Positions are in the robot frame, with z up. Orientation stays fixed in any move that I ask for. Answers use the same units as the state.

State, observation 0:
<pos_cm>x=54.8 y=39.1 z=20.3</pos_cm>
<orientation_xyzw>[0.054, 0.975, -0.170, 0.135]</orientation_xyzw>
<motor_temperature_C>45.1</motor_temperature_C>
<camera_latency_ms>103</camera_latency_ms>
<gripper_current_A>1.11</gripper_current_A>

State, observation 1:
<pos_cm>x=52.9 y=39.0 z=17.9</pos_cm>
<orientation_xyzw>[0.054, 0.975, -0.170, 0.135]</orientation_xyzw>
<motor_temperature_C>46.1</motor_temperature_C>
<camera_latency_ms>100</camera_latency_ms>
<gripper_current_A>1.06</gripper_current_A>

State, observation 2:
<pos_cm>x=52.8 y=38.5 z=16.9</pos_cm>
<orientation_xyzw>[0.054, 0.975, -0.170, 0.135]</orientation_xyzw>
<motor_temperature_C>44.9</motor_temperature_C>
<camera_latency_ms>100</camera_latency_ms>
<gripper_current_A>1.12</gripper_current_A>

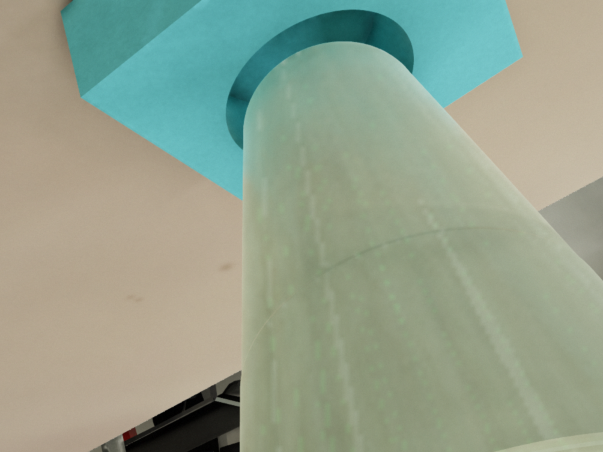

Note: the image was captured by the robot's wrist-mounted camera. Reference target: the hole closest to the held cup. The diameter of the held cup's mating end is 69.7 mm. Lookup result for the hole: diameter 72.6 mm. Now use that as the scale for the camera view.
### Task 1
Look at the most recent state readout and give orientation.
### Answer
[0.054, 0.975, -0.170, 0.135]
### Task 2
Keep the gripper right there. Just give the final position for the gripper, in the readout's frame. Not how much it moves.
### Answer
x=52.8 y=38.5 z=16.9
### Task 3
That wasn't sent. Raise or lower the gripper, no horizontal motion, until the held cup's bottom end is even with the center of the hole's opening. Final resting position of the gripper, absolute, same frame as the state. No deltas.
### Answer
x=52.8 y=38.5 z=15.7
